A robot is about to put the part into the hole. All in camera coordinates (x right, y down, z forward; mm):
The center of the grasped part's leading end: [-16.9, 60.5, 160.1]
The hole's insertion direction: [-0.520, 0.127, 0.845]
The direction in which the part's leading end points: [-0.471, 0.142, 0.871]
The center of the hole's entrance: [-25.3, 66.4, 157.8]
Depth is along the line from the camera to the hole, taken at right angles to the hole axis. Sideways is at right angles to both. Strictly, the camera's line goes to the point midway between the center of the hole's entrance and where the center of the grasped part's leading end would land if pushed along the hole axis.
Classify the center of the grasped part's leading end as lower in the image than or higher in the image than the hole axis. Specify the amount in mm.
Higher, 9.3 mm
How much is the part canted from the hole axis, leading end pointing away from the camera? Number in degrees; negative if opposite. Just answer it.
3
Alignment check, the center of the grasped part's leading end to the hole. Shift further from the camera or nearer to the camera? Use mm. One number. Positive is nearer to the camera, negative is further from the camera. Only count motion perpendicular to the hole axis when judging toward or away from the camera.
3.8
